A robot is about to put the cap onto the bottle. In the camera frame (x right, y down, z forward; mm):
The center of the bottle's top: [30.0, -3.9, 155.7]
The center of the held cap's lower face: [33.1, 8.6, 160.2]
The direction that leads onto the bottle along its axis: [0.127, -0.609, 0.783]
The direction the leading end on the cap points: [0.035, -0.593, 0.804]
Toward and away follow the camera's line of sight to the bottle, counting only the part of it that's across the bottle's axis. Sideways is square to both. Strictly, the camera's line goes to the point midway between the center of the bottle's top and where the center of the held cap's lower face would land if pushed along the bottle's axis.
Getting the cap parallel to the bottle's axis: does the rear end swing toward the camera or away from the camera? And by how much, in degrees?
0.6° away
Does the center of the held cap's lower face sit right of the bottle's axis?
Yes
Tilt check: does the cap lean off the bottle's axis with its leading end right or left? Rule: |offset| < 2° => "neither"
Left
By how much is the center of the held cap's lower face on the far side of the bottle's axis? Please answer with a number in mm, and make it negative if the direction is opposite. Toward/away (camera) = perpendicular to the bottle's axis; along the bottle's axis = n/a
13.0
